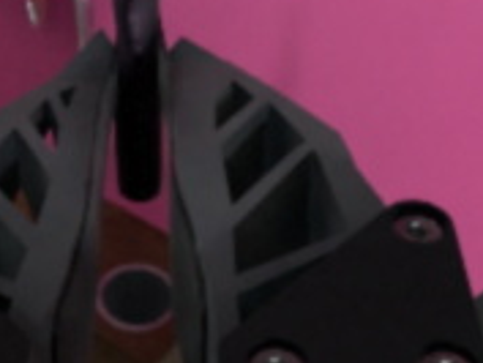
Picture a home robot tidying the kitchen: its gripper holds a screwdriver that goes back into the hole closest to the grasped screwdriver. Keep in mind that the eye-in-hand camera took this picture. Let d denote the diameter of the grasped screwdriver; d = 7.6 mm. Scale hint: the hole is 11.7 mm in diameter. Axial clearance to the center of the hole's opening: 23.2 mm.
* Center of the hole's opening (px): (136, 296)
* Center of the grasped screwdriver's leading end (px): (140, 190)
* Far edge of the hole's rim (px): (136, 269)
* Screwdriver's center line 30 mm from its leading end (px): (135, 30)
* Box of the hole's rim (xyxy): [101, 269, 172, 325]
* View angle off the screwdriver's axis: 50°
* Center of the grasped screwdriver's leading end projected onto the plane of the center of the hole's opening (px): (140, 289)
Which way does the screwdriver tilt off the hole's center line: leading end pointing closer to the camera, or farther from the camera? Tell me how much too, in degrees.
Closer, 5°
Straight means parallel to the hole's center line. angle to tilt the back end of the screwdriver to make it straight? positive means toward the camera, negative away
+5°
